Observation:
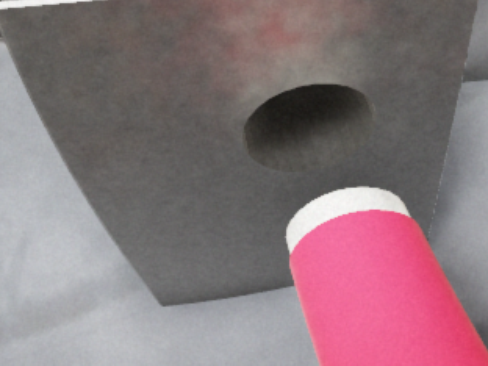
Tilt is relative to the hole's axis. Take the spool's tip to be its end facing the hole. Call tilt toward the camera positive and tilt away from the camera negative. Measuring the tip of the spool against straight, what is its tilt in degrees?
-9°

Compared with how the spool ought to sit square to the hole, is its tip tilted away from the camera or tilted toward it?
Away from the camera

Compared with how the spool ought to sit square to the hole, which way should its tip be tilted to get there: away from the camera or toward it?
Toward it

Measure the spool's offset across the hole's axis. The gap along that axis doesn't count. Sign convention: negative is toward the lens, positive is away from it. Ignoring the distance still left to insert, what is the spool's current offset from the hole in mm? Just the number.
2.2
